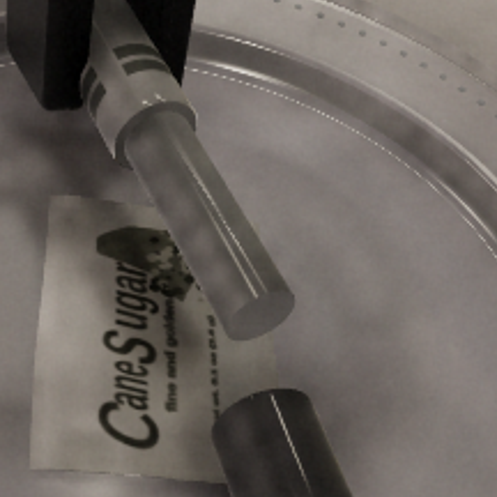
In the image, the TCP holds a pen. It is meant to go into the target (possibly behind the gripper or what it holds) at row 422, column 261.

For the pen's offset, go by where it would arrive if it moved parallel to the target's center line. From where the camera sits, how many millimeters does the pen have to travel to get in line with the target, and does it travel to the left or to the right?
5 mm, to the left
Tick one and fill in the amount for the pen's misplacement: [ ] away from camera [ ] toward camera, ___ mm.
Toward camera, 4 mm
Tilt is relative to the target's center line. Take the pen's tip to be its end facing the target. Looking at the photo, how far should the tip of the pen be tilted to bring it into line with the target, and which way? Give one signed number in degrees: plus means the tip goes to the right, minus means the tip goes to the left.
-6.4°
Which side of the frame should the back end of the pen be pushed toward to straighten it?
Right
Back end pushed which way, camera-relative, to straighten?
Away from the camera.
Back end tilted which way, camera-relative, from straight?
Toward the camera.
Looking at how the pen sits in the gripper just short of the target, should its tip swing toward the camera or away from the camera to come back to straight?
Its tip should swing 10.0° toward the camera.
